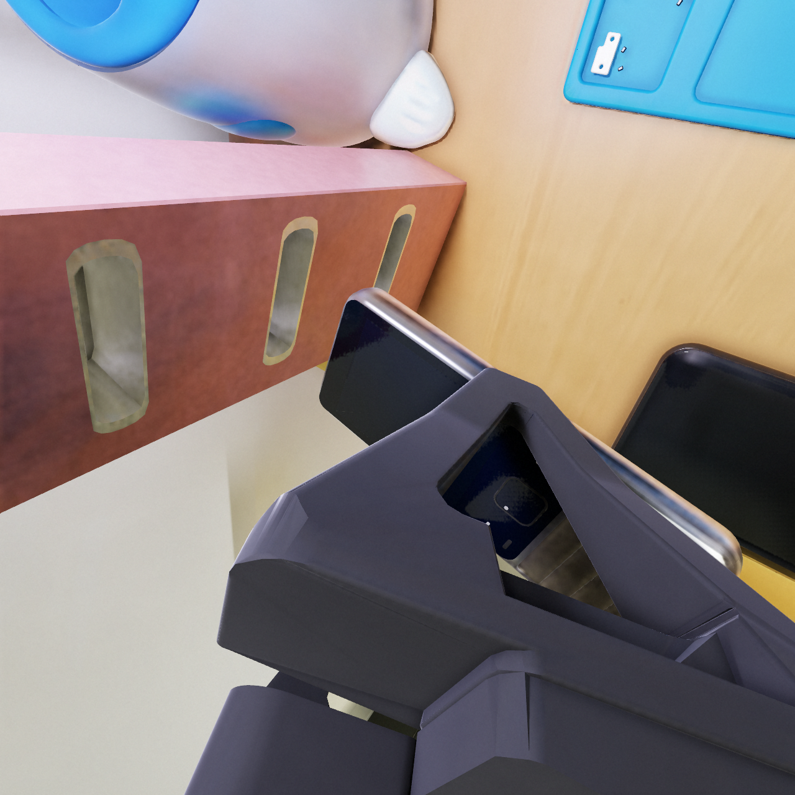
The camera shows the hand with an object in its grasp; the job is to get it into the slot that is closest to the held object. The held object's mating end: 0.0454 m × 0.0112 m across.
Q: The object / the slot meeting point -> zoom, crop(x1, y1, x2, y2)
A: crop(210, 160, 640, 590)
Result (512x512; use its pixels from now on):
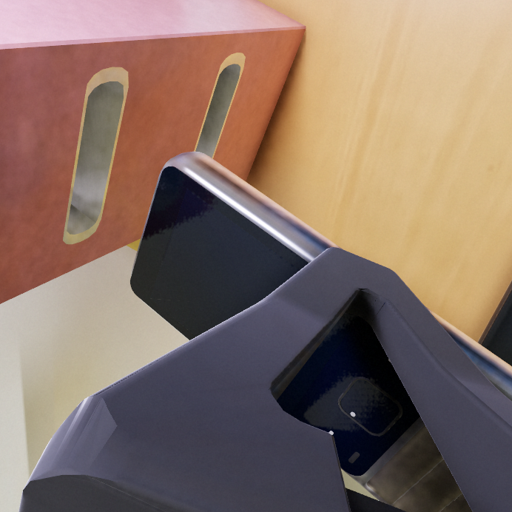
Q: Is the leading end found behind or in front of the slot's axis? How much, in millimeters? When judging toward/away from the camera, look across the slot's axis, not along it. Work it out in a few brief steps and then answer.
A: Leading end at (152, 218), slot at (94, 164)
Gap along the axis ≈ 24.5 mm
Pushed straight in, it lands at (86, 168)
Its miss has a component of 4.1 px toward the viewer
Scale that way ≈ 2.28 px/mm
Offset = 4.1 / 2.28 = 1.8 mm
=> In front, 1.8 mm
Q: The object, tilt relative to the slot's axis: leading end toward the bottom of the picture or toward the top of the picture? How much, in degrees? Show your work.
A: Leading end at (152, 218)
50 mm back along its center line: (311, 340)
If it were straight, that would be at (313, 337)
The difference has a component of 3.2 px toward the bottom of the picture
At about 4.44 px/mm, that's 3.2 / 4.44 = 0.7 mm
Its rear end leans asin(0.7 / 50) = 1° that way, so its leading end points toward the top of the picture
=> Up, 1 degree
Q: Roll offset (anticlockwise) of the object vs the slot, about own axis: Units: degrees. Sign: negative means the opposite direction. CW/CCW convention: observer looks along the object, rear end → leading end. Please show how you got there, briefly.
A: Across its leading end, its midline runs from (135, 273) to (172, 152)
Matched to the slot, that would run from (136, 273) to (171, 152)
So it's rolled about 0°
=> 0
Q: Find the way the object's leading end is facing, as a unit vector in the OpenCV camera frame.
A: [-0.76, -0.59, 0.29]
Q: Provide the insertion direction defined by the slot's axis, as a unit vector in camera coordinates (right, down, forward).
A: [-0.76, -0.57, 0.30]
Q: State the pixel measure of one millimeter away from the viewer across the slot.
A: 2.3
